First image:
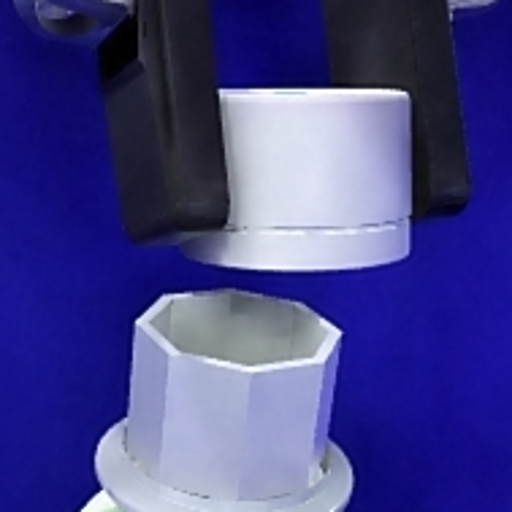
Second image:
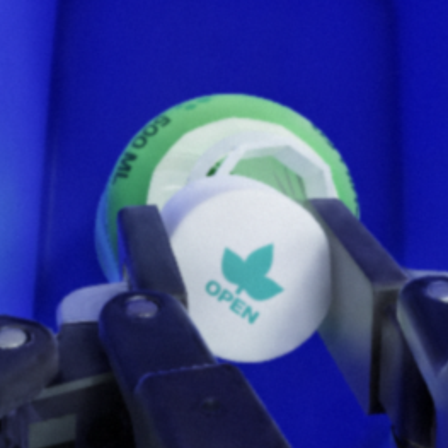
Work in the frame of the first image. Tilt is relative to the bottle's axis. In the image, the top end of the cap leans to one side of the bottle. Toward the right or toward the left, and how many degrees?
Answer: Toward the left, 7°

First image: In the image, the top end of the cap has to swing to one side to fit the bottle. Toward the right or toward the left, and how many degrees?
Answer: Toward the right, 7°

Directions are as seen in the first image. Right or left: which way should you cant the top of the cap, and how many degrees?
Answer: Right, 7 degrees

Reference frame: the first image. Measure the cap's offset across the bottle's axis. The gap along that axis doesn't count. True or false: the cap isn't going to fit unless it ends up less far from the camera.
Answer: True

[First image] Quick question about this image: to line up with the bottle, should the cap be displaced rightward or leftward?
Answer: It should be displaced leftward.

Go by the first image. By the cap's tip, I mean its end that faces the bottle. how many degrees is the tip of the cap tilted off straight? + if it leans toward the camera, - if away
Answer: +10°
